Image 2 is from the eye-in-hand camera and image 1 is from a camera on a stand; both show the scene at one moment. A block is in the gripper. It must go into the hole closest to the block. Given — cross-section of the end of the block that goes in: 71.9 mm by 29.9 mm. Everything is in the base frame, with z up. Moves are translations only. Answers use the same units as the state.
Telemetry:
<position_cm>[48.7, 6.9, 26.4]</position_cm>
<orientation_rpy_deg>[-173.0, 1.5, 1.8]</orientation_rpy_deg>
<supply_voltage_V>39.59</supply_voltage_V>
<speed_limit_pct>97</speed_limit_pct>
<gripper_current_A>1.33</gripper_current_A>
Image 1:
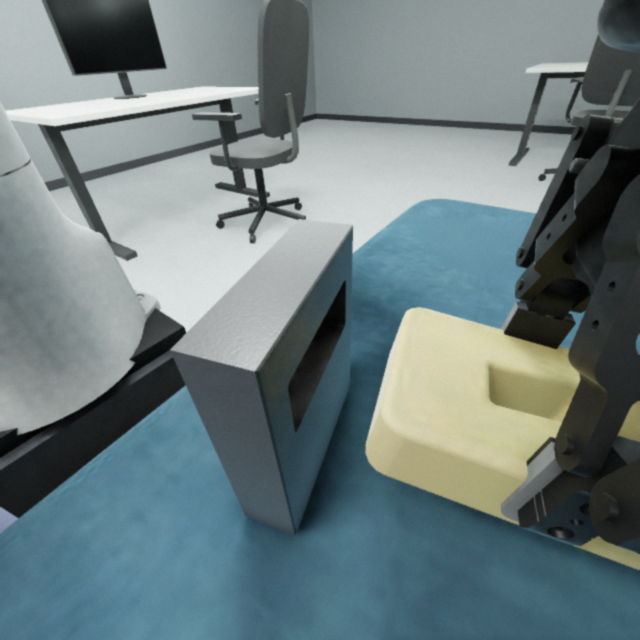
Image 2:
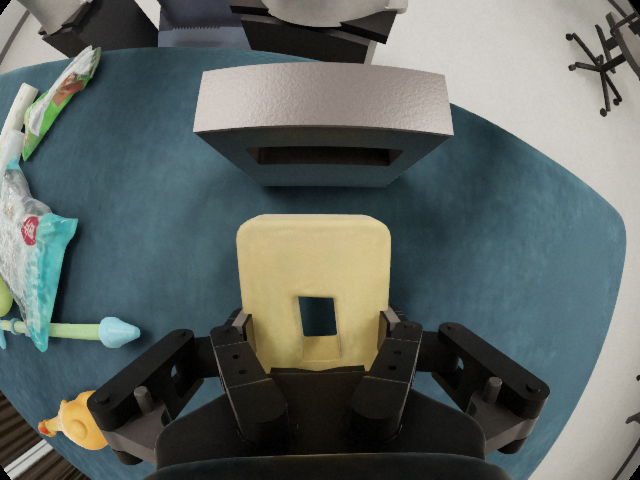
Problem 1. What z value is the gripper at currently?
26.4 cm
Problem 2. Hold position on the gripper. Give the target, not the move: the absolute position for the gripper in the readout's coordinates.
[48.7, 6.9, 26.4]
